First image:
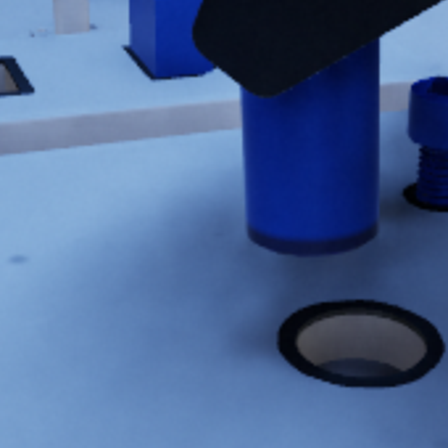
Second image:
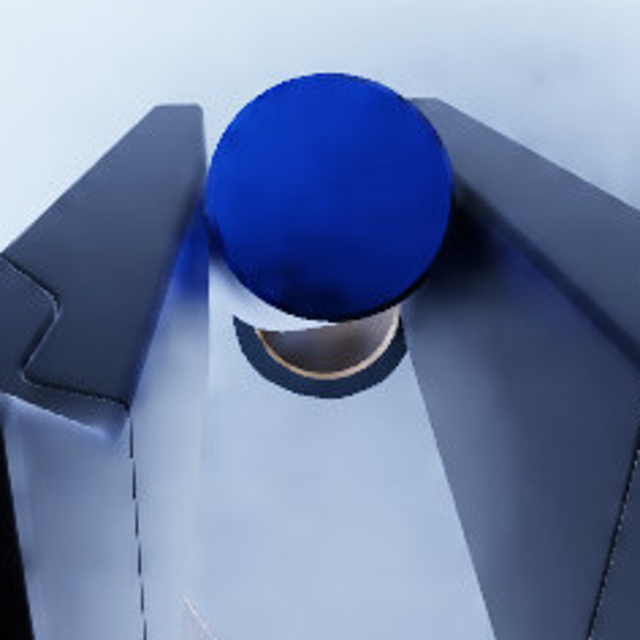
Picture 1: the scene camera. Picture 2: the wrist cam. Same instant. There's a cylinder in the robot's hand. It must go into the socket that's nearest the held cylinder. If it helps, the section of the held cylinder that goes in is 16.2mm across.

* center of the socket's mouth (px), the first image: [361, 341]
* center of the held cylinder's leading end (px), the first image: [312, 232]
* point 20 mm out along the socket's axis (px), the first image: [370, 201]
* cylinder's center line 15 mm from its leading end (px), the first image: [310, 112]
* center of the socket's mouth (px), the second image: [326, 305]
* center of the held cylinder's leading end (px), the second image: [281, 252]
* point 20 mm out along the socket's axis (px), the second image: [332, 313]
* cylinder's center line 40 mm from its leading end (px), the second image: [316, 209]
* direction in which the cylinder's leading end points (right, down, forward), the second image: [-0.05, 0.21, 0.98]
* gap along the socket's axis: 17.4 mm
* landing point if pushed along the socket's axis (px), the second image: [282, 252]
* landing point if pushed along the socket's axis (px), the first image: [307, 354]
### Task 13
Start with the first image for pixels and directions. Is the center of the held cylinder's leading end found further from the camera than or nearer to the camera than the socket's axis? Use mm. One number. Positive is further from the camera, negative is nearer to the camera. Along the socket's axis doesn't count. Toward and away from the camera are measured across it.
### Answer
-4.0
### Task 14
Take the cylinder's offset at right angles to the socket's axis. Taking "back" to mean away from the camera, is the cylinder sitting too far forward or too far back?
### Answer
too far forward
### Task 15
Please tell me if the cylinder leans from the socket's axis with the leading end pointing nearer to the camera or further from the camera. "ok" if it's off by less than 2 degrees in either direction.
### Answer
nearer
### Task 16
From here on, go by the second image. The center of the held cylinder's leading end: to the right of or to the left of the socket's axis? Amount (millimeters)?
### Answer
left, 5.0 mm
